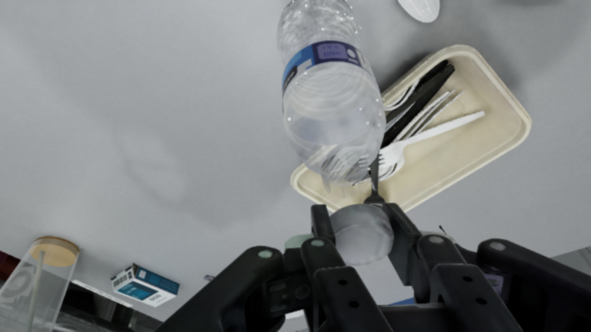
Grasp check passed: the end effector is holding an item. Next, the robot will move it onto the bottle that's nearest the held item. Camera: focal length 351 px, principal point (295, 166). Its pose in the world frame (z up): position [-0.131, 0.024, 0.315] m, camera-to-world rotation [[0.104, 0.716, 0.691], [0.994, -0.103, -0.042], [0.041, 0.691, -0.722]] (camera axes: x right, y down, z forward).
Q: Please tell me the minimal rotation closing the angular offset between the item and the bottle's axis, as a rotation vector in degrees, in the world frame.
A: [0, 5, 0]
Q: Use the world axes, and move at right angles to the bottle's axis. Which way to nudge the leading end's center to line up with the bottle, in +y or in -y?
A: -y
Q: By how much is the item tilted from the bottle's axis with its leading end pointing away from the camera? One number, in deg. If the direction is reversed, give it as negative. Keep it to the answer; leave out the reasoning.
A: 5
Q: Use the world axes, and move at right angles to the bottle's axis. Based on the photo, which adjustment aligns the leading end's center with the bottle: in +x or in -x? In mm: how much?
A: 3 mm -x
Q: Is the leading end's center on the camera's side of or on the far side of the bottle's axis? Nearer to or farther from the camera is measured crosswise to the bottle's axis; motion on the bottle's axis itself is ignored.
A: far side
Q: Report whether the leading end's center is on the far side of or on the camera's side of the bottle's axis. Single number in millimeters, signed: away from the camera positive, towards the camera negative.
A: 3
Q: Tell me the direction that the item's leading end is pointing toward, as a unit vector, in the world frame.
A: [0.09, 0.00, -1.00]
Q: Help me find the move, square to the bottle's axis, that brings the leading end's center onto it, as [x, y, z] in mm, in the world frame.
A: [-3.1, -0.9, 0.0]
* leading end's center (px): (356, 225)
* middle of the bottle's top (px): (346, 182)
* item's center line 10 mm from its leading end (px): (360, 242)
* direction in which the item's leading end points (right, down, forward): [-0.04, -0.63, 0.78]
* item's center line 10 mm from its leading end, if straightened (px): (360, 244)
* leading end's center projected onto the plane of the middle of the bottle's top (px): (348, 186)
